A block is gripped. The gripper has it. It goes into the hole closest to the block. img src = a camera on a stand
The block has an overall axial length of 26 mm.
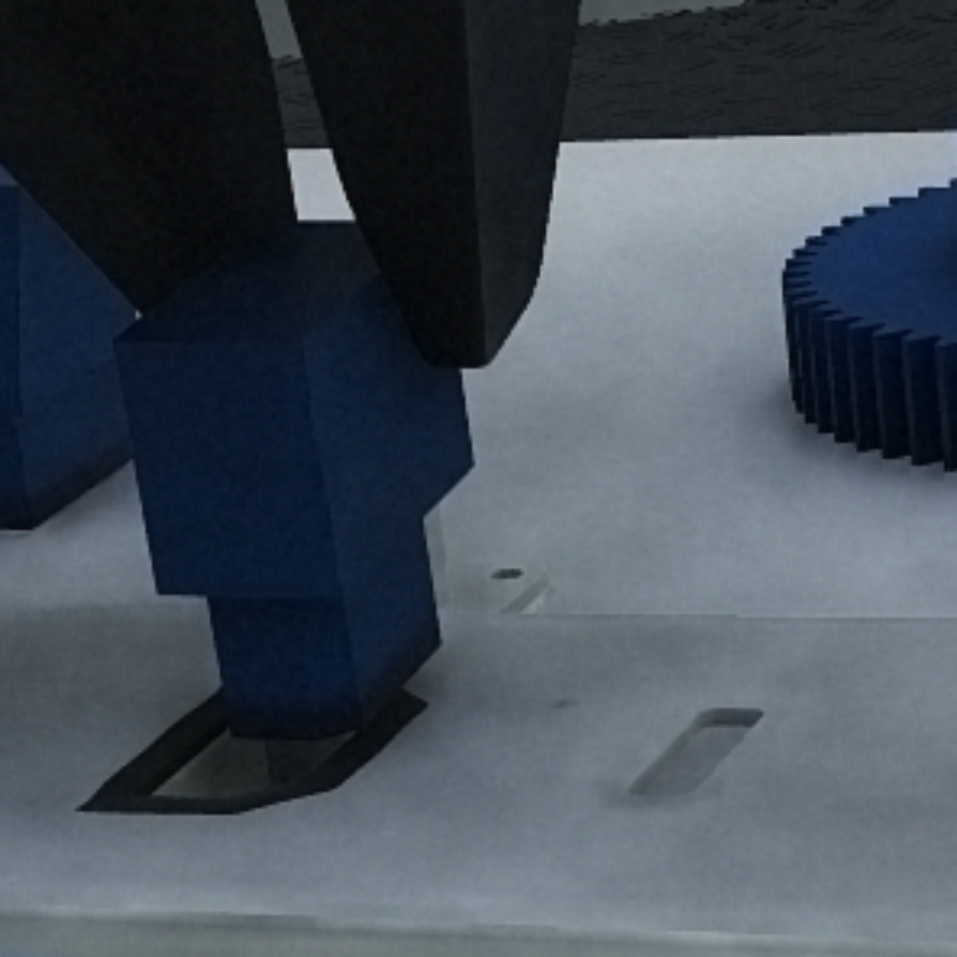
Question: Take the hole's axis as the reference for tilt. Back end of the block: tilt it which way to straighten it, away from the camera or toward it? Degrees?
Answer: Away from the camera, 3.5°
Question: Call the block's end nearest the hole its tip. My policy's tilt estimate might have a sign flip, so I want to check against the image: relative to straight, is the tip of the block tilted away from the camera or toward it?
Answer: The tip is tilted away from the camera.
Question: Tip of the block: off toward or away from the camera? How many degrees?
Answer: Away, 3.5°
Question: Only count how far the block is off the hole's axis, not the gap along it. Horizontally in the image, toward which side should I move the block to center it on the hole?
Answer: The left.
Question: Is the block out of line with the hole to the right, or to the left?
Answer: right
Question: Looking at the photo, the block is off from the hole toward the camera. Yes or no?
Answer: No
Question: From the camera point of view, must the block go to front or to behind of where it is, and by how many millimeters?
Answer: To front, 2.8 mm
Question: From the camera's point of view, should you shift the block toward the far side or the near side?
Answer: The near side
